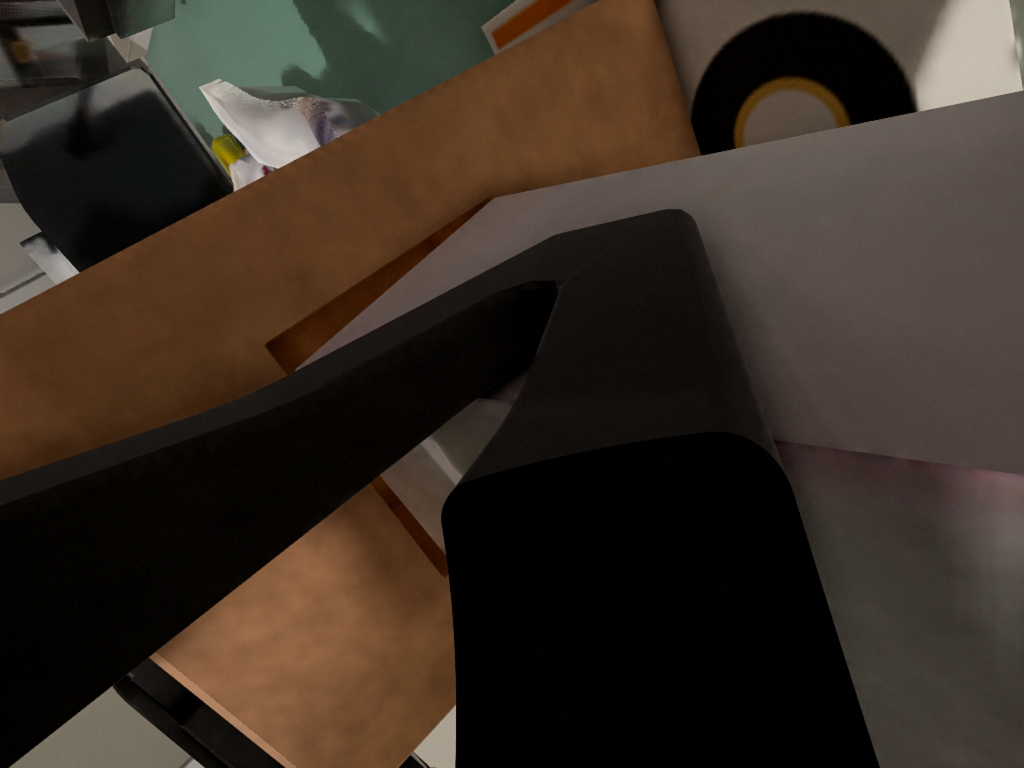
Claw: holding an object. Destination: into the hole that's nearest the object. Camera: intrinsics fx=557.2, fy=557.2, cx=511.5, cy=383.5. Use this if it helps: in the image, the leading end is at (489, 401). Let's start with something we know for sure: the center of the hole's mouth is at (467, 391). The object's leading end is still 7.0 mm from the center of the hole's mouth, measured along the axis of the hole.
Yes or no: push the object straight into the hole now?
No. Swing the object's rear end 8 degrees toward the bottom of the picture and 10 degrees toward the viewer, pivoting on its leading end. Roll it 3 degrees clockwise, as seen from its rear end. Then push it straight in.
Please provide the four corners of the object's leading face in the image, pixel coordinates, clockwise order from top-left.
(292, 371), (495, 196), (604, 418), (482, 600)
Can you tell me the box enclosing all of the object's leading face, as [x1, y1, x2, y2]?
[292, 196, 604, 600]
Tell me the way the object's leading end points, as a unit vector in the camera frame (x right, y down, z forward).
[-0.71, -0.05, 0.70]
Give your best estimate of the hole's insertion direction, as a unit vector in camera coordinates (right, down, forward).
[-0.55, -0.14, 0.82]
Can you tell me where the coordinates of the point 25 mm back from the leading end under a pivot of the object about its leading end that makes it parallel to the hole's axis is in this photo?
(594, 434)
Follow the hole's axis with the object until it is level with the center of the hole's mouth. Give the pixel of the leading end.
(468, 394)
